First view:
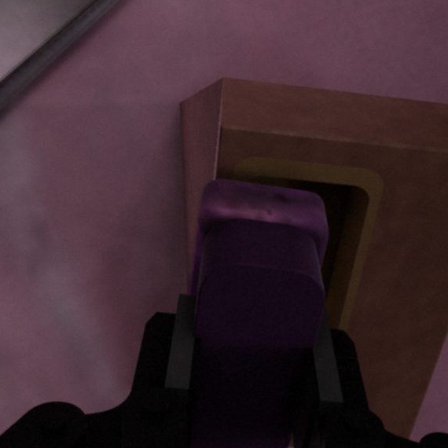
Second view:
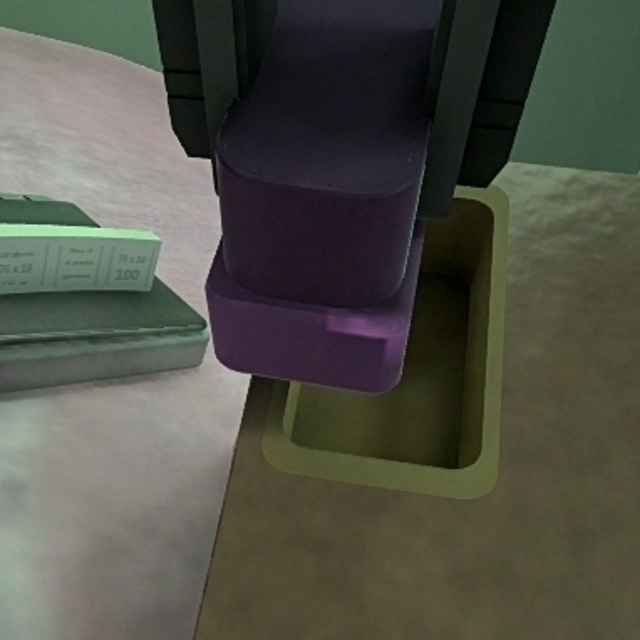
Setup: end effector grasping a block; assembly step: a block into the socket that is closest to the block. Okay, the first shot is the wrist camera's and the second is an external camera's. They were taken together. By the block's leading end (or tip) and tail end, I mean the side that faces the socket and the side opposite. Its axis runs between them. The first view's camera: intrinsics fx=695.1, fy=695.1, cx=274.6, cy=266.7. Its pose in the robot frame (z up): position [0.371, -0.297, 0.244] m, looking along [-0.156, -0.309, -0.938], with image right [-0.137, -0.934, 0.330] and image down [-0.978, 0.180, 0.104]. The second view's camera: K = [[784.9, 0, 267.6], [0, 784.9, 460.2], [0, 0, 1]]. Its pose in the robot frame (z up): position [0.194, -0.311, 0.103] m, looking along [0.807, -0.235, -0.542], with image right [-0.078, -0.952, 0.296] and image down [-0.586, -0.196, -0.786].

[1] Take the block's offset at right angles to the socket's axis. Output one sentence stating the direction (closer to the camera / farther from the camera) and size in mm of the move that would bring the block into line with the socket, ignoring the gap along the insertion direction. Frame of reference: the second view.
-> Move it 4 mm closer to the camera.
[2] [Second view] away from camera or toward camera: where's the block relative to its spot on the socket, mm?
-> away from camera, 4 mm
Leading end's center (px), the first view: (248, 282)
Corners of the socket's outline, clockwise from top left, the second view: (328, 183), (495, 201), (480, 473), (278, 444)
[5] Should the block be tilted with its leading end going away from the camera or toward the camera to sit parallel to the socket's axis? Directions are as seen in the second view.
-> Away
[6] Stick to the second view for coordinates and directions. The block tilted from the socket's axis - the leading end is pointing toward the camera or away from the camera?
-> Toward
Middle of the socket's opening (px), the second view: (396, 312)
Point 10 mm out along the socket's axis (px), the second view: (403, 277)
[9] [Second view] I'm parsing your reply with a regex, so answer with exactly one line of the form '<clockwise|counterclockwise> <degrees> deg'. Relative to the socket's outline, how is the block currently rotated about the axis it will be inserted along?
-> clockwise 2 deg
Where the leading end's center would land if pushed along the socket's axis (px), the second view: (330, 289)
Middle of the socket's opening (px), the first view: (291, 278)
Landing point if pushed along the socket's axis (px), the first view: (247, 264)
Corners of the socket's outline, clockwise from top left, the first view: (244, 174), (372, 187), (329, 364), (221, 356)
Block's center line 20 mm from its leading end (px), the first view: (249, 323)
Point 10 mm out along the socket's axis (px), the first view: (293, 298)
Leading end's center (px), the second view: (332, 256)
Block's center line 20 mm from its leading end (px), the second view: (339, 168)
